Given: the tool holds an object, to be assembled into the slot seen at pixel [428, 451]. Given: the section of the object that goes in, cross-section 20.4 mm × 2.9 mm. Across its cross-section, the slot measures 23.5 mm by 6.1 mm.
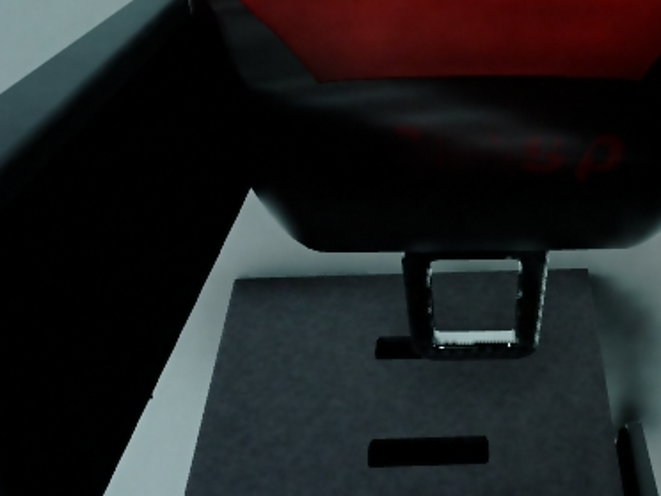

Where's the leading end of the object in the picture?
(474,353)

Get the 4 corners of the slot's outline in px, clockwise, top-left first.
(369,439), (488,435), (489,463), (367,467)

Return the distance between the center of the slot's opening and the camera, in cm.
16.7 cm

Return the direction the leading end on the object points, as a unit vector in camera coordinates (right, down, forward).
[-0.01, 0.61, 0.79]

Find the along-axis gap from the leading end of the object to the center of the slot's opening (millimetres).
33 mm

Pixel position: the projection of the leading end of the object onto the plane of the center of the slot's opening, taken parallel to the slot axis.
(477,453)

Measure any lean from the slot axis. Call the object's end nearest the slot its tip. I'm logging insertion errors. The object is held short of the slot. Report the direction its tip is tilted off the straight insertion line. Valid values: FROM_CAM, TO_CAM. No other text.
FROM_CAM

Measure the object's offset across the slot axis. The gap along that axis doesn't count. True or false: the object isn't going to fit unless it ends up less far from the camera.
False

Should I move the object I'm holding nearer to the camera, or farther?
I should move it farther.

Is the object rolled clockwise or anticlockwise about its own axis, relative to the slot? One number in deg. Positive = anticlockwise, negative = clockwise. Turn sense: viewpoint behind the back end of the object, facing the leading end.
-0.5

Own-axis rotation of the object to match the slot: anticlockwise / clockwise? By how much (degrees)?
anticlockwise, 0.5°

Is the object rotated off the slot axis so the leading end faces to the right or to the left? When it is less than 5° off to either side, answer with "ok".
ok
